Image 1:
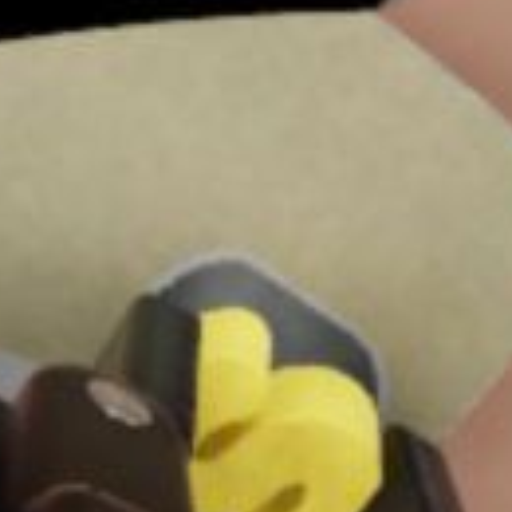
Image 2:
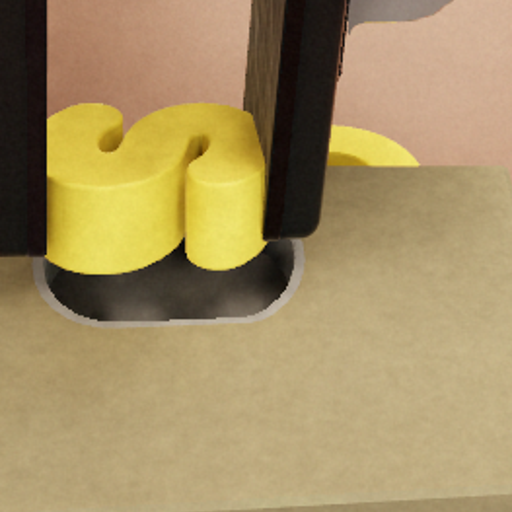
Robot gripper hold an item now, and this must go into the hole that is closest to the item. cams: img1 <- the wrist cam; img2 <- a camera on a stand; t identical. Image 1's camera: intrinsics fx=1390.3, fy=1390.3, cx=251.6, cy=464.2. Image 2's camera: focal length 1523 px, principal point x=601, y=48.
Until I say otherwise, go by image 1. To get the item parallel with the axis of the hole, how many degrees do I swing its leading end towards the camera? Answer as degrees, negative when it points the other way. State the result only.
-7
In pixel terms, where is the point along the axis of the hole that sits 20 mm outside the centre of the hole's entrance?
x=259, y=466
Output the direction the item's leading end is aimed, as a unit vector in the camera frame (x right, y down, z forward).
[0.04, -0.52, 0.85]
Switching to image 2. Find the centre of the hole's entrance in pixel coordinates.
x=171, y=256
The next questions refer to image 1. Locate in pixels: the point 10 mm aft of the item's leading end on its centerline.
x=250, y=471
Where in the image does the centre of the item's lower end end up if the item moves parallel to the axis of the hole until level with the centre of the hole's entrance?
x=253, y=409
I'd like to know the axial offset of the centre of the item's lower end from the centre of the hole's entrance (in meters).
0.0026 m
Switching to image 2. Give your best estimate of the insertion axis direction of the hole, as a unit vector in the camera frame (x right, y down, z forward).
[-0.15, 0.84, 0.52]
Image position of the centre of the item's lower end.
x=154, y=226
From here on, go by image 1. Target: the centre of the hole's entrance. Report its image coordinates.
x=250, y=385
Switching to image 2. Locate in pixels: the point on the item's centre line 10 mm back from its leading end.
x=154, y=147
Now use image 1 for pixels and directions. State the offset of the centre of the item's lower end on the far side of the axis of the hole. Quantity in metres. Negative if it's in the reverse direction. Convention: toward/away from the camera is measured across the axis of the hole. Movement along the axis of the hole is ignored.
0.0027
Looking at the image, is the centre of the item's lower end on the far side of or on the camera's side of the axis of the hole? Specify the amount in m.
Far side, 0.0027 m
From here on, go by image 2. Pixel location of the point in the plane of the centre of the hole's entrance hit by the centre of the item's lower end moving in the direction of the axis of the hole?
x=154, y=245
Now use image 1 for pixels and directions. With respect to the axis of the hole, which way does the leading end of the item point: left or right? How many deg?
Right, 5°
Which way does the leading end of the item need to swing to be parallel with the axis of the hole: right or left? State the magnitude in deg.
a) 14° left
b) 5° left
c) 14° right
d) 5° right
b
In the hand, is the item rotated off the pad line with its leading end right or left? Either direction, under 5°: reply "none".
none
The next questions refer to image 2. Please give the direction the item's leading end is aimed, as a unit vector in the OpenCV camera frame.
[-0.11, 0.91, 0.40]
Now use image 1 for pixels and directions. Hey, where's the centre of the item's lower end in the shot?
x=254, y=419
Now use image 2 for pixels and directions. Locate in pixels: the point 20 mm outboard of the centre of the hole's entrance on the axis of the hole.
x=172, y=109
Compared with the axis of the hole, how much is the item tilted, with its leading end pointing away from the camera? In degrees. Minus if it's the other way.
-8
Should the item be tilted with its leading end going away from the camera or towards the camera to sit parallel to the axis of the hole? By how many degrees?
Away, 8°
